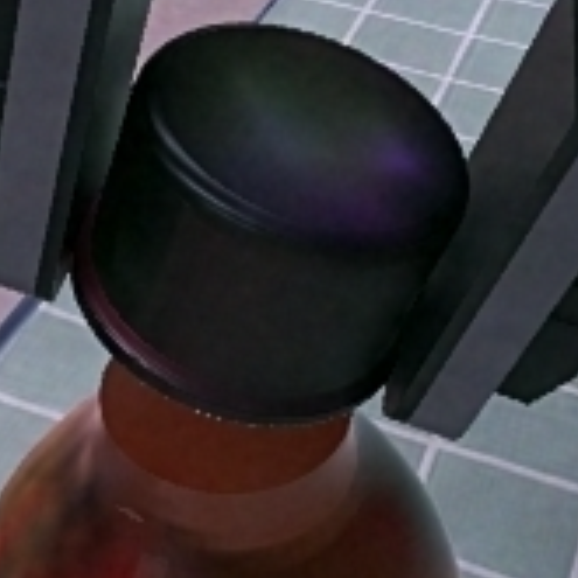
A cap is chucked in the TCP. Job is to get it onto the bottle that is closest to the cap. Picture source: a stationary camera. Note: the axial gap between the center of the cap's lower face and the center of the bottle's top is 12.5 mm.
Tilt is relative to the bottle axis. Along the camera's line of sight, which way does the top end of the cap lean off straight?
Toward the camera
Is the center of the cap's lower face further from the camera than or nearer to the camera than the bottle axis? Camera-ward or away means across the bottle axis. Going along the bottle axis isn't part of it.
Further
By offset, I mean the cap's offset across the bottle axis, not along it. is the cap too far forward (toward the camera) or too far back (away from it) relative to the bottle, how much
too far back, 2.2 mm
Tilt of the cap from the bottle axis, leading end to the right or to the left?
Left
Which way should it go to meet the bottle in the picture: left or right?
Left
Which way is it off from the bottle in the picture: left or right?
Right
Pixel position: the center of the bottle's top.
[226, 392]
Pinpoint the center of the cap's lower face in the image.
[238, 289]
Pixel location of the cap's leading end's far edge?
[246, 178]
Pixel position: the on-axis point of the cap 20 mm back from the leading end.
[306, 130]
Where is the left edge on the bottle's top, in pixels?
[97, 385]
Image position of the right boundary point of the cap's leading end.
[400, 328]
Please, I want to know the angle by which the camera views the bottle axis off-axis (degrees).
43°
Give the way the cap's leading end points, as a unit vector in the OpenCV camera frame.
[-0.26, 0.65, 0.72]
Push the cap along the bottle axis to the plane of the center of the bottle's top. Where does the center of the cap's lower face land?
[233, 377]
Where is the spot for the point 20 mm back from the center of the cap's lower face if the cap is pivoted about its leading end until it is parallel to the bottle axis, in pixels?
[248, 115]
